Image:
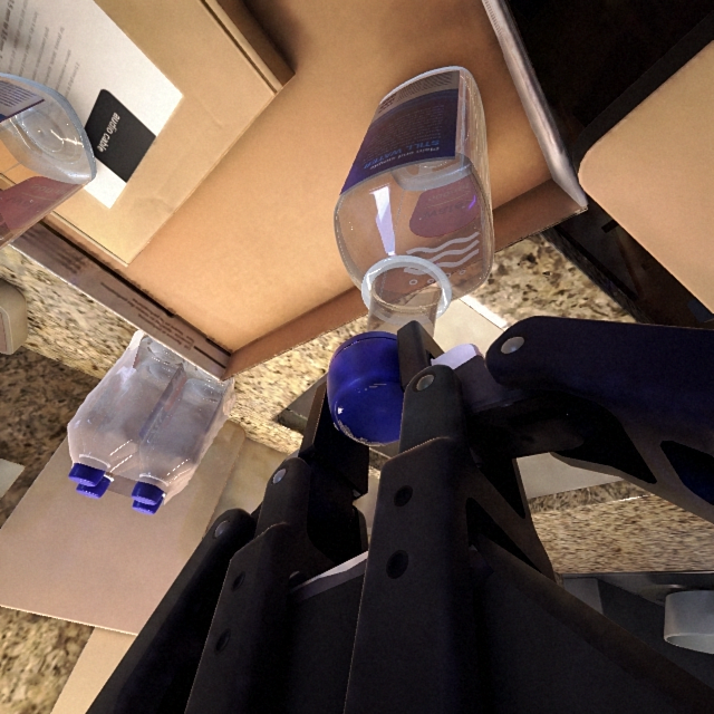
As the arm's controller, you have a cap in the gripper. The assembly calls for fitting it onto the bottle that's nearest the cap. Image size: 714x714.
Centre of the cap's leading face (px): [373, 367]
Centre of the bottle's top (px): [399, 330]
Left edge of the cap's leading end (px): [328, 365]
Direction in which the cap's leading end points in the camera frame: [-0.06, -0.59, 0.80]
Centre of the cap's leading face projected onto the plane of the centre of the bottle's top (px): [379, 337]
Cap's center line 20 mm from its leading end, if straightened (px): [362, 420]

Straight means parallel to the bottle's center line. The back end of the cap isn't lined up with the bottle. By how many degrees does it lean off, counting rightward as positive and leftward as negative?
+13°

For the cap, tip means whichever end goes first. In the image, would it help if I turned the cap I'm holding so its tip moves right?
Yes

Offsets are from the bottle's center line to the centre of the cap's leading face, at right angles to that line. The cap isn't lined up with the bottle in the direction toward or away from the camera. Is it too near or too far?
Too far

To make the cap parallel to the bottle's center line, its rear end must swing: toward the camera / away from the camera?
Away
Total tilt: 21°
